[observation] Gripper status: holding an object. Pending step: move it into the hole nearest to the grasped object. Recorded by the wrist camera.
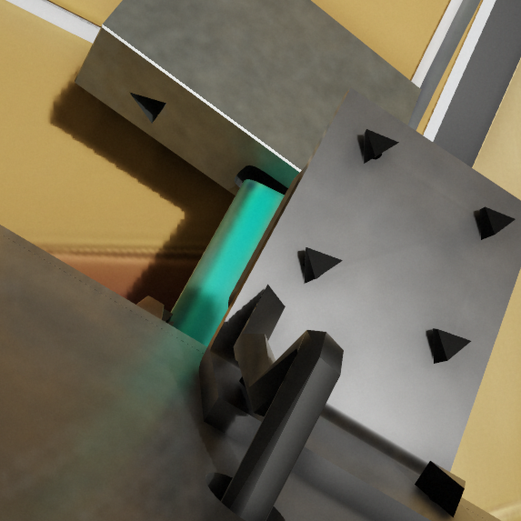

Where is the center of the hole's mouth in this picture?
(275,196)

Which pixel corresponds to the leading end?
(280,202)

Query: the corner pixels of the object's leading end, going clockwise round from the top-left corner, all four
(250,172), (323,210), (309,230), (240,194)

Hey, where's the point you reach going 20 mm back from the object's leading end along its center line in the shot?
(252,258)

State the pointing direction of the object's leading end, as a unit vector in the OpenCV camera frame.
[0.37, -0.74, 0.56]

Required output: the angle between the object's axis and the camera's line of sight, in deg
53

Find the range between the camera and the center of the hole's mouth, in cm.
19.1 cm

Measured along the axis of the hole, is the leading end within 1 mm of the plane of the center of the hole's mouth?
Yes

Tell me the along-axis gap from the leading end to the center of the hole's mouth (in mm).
0

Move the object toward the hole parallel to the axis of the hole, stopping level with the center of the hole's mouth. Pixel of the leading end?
(280,201)

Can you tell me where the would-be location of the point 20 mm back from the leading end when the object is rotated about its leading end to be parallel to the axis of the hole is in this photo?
(252,259)

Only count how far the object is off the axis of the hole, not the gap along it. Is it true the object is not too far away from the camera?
No

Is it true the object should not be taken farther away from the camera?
Yes

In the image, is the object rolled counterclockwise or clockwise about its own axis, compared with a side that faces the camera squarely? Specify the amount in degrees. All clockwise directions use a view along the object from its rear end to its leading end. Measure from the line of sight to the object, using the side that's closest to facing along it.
1° clockwise

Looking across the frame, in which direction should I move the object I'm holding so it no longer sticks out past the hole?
To the left.

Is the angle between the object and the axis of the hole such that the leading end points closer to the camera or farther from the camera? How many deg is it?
1° farther

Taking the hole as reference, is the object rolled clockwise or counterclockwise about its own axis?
Counterclockwise

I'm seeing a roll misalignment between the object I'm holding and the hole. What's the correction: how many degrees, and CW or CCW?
14° CW
